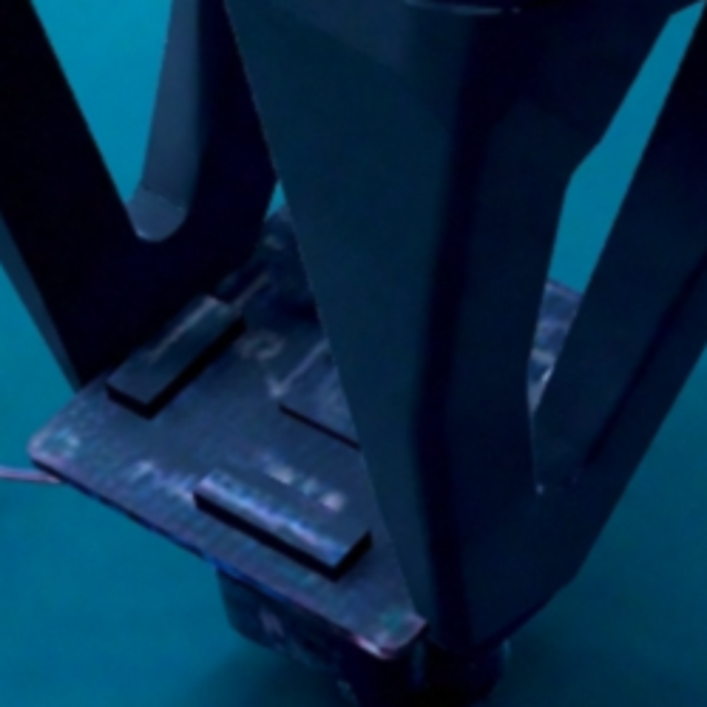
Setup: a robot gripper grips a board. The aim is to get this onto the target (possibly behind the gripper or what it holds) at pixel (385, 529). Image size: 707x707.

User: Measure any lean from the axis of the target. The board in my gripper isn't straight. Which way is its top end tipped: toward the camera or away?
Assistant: Toward the camera.
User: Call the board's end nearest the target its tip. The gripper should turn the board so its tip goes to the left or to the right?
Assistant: So the tip goes to the right.
